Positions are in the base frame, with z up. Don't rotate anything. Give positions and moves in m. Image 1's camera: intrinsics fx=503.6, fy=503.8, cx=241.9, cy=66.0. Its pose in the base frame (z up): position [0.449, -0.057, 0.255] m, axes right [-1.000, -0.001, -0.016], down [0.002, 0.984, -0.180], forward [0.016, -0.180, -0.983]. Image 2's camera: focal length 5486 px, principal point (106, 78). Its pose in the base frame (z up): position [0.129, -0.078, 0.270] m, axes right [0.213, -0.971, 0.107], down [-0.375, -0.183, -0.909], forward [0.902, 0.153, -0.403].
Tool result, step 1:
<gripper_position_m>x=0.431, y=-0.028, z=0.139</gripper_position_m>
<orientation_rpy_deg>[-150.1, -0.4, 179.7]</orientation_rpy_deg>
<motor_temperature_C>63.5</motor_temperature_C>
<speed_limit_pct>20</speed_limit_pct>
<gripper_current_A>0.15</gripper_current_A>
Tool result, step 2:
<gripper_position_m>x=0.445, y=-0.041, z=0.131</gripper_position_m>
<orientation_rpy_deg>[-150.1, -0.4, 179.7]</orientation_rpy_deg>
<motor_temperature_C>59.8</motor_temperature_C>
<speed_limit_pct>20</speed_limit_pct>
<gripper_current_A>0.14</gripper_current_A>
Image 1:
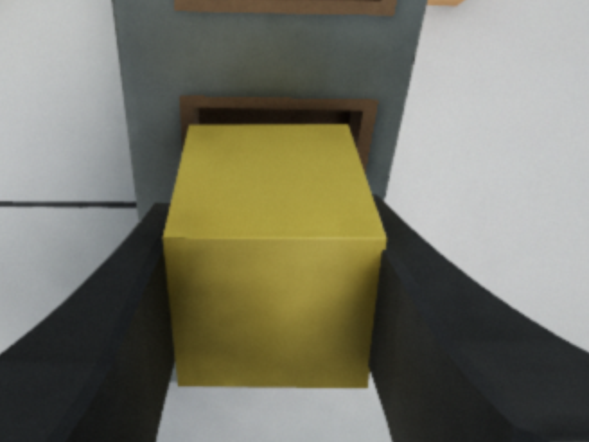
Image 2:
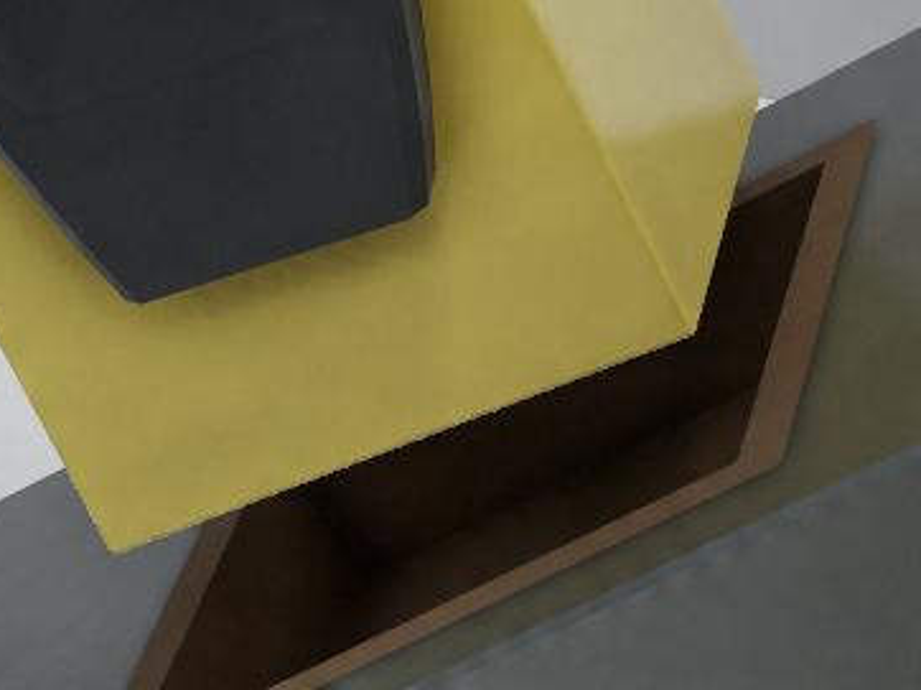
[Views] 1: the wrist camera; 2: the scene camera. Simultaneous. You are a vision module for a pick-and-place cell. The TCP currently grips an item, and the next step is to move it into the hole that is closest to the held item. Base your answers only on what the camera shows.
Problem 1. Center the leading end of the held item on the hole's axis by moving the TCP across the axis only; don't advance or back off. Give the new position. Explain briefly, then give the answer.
Now at x=0.445, y=-0.041, z=0.131
Move by x=-0.002, y=0.002, z=-0.001
x: 0.445 - 0.002 = 0.443
y: -0.041 + 0.002 = -0.039
z: 0.131 - 0.001 = 0.130
Answer: x=0.443, y=-0.039, z=0.130

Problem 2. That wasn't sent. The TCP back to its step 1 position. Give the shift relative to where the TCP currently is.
x=-0.014, y=0.013, z=0.008
